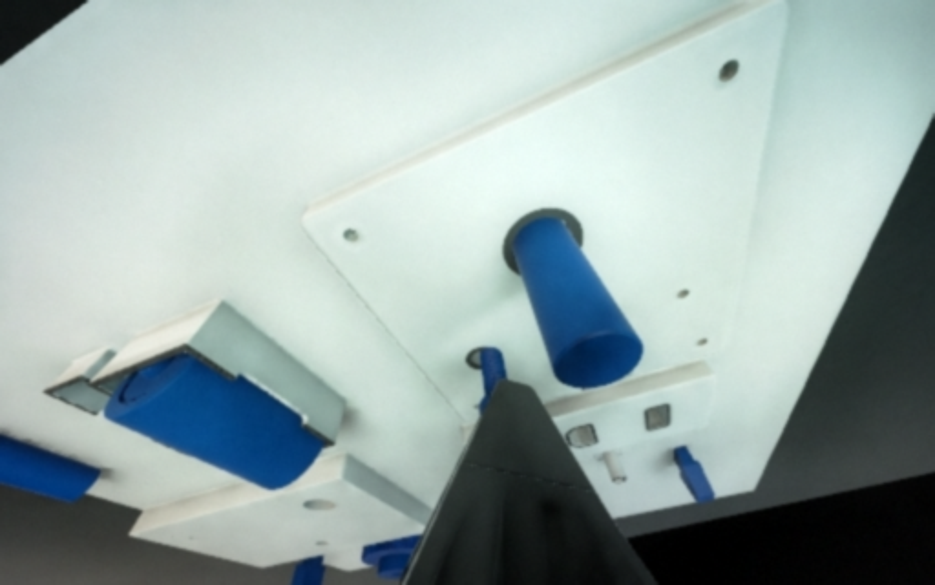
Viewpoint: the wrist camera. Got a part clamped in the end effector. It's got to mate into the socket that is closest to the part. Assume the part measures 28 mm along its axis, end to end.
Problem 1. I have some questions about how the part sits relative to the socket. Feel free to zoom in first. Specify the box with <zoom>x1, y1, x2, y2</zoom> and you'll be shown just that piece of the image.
<zoom>400, 280, 590, 470</zoom>
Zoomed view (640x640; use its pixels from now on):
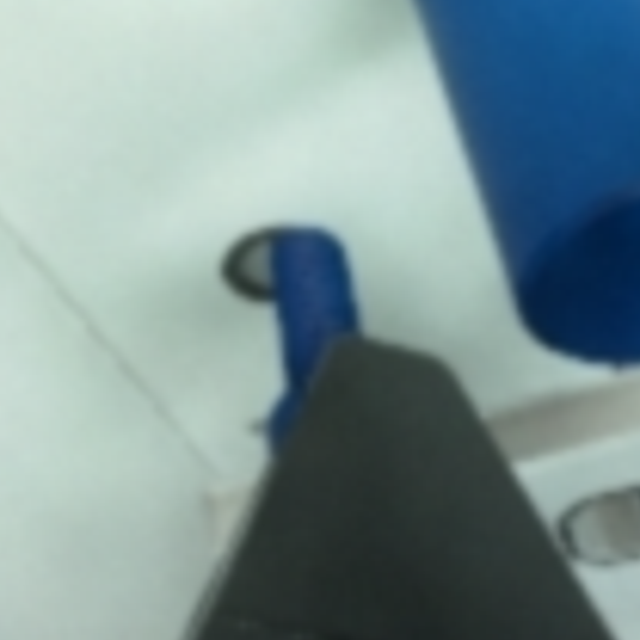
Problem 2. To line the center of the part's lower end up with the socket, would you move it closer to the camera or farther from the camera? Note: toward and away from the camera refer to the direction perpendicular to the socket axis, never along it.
farther
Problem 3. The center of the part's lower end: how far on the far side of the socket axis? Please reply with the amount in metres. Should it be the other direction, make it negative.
-0.0023
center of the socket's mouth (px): (281, 265)
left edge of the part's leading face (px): (269, 258)
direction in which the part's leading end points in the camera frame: [-0.06, -0.58, 0.81]
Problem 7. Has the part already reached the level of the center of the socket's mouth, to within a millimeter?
yes
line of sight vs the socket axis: 51°
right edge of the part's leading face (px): (345, 247)
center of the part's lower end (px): (307, 253)
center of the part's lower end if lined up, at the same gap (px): (282, 271)
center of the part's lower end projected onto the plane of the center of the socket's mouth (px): (306, 248)
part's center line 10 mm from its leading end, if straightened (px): (320, 331)
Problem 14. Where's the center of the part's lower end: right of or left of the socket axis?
right
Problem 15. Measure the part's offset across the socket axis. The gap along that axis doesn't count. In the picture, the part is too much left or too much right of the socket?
Too much right
